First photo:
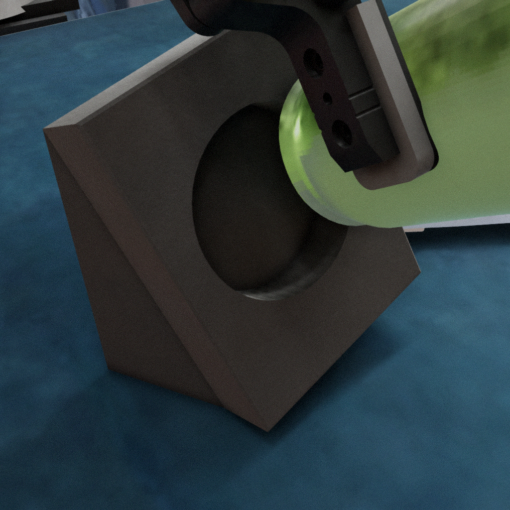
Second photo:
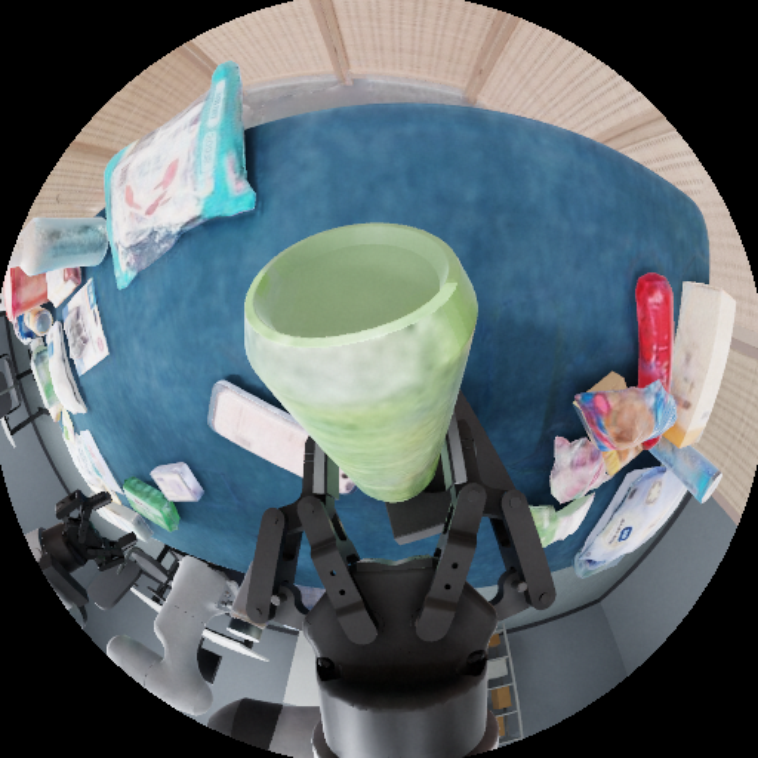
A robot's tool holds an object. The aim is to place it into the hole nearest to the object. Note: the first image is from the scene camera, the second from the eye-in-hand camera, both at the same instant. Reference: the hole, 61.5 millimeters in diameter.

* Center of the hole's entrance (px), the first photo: (279, 202)
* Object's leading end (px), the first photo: (350, 142)
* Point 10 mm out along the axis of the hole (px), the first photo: (300, 203)
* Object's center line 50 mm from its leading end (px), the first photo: (471, 105)
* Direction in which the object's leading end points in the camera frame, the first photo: [-0.46, 0.03, 0.89]
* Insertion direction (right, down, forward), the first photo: [-0.58, -0.11, 0.81]
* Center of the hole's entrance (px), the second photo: (433, 452)
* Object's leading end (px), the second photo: (394, 464)
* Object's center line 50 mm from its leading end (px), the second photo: (387, 437)
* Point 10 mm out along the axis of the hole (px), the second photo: (433, 445)
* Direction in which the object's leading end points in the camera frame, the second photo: [0.12, 0.56, 0.82]
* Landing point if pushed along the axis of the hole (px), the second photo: (395, 468)
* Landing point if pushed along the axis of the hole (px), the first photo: (335, 143)

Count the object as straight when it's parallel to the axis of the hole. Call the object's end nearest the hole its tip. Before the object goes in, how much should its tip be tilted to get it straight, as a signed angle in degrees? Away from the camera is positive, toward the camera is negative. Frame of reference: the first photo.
-8°

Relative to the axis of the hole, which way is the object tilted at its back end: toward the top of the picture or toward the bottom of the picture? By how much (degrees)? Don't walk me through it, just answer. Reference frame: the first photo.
Up, 9°

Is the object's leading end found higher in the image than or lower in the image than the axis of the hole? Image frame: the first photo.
Higher

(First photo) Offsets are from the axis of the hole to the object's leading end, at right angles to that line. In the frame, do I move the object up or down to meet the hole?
down

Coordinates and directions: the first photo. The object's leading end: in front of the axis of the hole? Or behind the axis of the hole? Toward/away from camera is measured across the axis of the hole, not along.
Behind

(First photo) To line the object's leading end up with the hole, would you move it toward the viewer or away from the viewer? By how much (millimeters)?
Toward, 22.5 mm

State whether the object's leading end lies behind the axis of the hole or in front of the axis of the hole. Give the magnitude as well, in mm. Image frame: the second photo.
In front, 7.1 mm

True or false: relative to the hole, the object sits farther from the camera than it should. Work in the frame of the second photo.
False

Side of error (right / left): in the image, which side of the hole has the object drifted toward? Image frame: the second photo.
Left

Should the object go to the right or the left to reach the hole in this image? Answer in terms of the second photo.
The right
